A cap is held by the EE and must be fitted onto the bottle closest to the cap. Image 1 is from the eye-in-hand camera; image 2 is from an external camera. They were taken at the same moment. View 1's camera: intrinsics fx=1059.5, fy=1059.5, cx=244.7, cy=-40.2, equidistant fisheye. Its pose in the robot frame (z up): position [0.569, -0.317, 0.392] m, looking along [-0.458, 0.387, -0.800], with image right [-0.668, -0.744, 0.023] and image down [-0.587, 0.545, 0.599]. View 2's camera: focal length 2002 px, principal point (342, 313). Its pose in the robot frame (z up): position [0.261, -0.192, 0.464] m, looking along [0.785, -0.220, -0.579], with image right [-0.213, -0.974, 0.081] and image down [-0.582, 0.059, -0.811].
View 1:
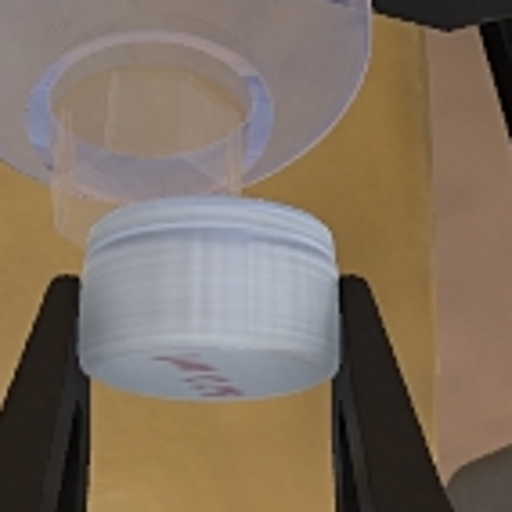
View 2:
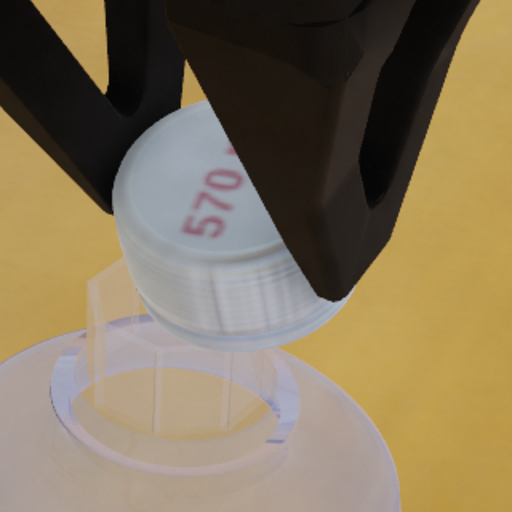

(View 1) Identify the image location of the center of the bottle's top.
(145, 212)
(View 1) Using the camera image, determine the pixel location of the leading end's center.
(210, 240)
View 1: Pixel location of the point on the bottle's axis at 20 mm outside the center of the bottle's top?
(139, 333)
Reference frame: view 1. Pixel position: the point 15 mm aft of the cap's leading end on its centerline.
(209, 350)
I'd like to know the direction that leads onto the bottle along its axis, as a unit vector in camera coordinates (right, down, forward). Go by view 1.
[-0.02, -0.60, 0.80]
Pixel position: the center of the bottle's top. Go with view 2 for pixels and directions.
(181, 296)
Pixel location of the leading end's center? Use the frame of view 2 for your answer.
(249, 265)
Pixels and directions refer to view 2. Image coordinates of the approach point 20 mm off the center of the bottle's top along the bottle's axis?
(186, 178)
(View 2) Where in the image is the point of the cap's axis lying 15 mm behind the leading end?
(235, 192)
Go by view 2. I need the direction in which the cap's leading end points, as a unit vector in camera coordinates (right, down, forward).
[0.09, 0.64, 0.77]
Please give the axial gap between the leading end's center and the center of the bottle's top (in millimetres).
7 mm
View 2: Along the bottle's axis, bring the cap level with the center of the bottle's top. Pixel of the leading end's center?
(246, 308)
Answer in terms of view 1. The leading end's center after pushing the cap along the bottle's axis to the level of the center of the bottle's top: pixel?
(210, 197)
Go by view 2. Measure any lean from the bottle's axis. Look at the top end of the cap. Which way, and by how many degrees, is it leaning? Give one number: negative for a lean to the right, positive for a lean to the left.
+10°
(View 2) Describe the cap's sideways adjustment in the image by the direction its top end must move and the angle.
Right, 10°
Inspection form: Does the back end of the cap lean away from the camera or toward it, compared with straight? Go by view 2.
The back end leans 15° toward the camera.
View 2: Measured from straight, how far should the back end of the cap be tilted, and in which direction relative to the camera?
15°, away from the camera
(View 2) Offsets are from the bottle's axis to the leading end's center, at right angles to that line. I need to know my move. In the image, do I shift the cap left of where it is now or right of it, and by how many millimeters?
Left of it, 9 mm
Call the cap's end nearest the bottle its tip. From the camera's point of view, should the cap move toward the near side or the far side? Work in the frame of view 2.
Toward the far side.
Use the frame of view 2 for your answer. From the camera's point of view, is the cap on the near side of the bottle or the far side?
The near side.
